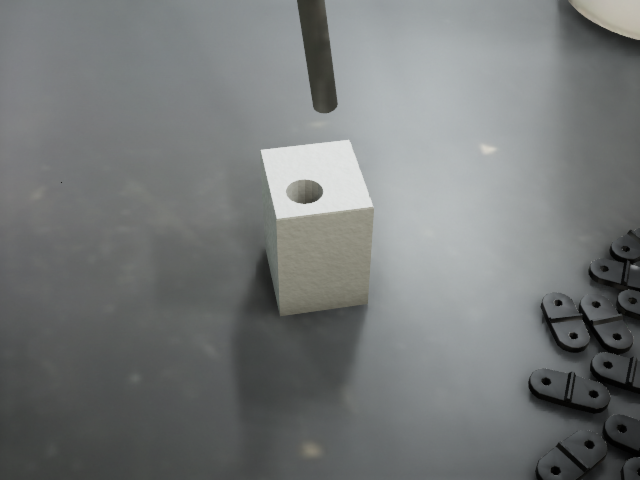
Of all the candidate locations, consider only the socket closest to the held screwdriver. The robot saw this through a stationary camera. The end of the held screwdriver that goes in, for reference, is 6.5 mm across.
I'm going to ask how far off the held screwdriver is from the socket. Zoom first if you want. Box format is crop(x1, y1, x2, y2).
crop(190, 40, 420, 270)
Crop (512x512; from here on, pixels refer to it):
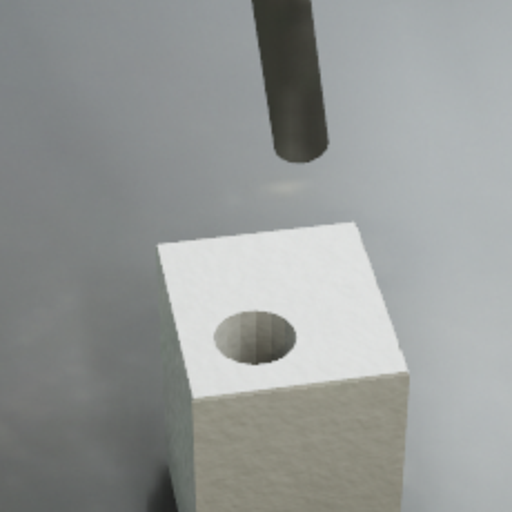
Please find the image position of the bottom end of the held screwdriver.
[302, 149]
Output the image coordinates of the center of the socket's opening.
[255, 337]
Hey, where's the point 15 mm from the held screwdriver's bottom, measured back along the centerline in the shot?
[287, 46]
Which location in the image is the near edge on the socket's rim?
[254, 365]
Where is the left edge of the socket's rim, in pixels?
[213, 337]
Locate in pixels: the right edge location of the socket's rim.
[297, 337]
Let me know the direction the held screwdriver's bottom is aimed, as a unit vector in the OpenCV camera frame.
[0.11, 0.67, 0.73]
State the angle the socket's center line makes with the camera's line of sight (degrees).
49
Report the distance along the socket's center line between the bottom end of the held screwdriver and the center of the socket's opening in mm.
26.8 mm
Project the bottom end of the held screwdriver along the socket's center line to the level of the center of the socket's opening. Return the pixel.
[299, 320]
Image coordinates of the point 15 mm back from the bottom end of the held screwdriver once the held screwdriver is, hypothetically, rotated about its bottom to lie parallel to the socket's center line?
[303, 40]
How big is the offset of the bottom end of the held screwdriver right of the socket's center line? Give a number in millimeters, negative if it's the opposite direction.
5.7
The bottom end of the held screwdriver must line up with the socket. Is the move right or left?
left
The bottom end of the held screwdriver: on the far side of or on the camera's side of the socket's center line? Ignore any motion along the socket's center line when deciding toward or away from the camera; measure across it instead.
far side
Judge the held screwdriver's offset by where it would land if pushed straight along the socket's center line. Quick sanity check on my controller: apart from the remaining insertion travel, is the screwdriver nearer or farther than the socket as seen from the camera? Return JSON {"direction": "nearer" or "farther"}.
{"direction": "farther"}
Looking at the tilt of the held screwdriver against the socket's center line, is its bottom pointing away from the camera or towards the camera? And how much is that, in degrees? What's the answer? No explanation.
4 degrees away
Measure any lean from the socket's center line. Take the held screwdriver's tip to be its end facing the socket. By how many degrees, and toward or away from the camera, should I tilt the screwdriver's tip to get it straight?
4 degrees, toward the camera.
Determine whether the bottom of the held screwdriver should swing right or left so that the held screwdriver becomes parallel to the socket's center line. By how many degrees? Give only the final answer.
7 degrees left
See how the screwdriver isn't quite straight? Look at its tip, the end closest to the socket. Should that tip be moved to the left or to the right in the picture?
Left
